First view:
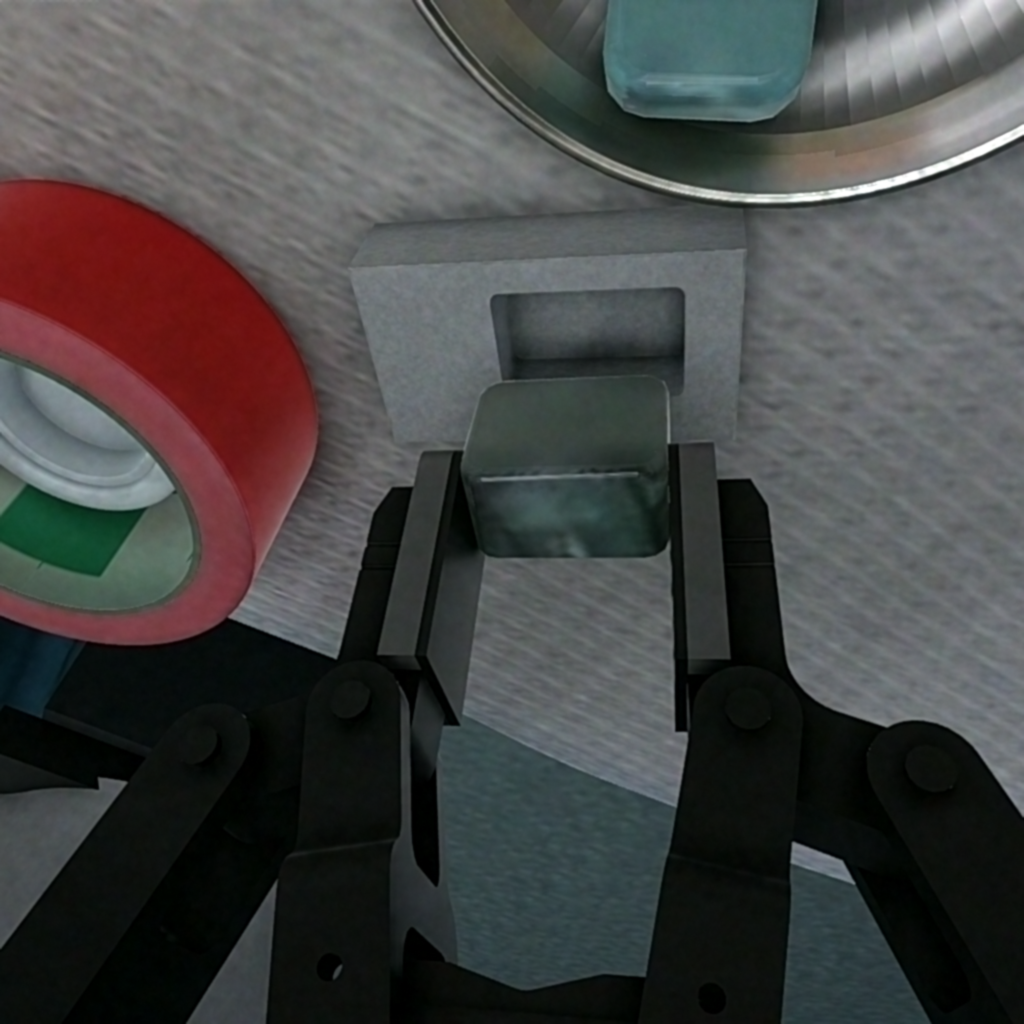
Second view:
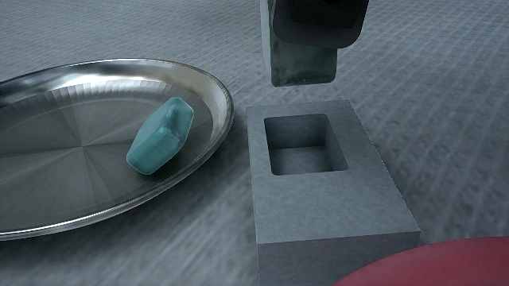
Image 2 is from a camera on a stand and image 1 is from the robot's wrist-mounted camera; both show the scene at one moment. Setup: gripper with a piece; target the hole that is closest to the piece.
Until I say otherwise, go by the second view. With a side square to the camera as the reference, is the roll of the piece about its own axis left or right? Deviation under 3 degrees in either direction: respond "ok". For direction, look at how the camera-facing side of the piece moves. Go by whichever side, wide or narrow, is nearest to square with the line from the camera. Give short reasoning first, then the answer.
Across its leading end, its midline runs from [266, 71] to [324, 66]
Square to the camera, that would run from [266, 69] to [325, 68]
So it's rolled about 9° right
=> right
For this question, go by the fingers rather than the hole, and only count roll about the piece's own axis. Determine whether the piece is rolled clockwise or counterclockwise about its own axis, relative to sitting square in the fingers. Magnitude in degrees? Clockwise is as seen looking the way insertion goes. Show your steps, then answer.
Across its leading end, its midline runs from [266, 71] to [324, 66]
Square in the fingers, that would run from [266, 71] to [325, 66]
So it's rolled about 1° counterclockwise
=> 1 degree counterclockwise
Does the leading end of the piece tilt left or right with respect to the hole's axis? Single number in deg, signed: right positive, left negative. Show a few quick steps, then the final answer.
Leading end at [295, 69]
10 mm back along its center line: [295, 37]
If it were straight, that would be at [296, 37]
The difference has a component of 0.3 px left
At about 3.35 px/mm, that's 0.3 / 3.35 = 0.1 mm
Its back end leans asin(0.1 / 10) = 1° that way, so its leading end points right
=> +1
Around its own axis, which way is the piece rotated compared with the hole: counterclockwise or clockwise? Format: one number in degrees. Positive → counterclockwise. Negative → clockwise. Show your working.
Across its leading end, its midline runs from [266, 71] to [324, 66]
Matched to the hole, that would run from [266, 71] to [325, 66]
So it's rolled about 1° counterclockwise
=> +1
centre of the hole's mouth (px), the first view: [588, 346]
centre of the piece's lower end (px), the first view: [578, 419]
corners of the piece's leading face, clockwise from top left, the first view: [487, 378], [661, 370], [665, 459], [504, 463]
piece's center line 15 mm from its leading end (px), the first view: [570, 475]
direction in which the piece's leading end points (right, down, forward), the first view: [0.14, -0.67, 0.73]
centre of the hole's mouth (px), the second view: [302, 141]
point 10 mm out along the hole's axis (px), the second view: [302, 115]
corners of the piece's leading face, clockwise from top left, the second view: [262, 55], [315, 51], [336, 85], [271, 91]
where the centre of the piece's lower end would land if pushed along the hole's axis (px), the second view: [295, 140]
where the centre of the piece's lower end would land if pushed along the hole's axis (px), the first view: [591, 337]
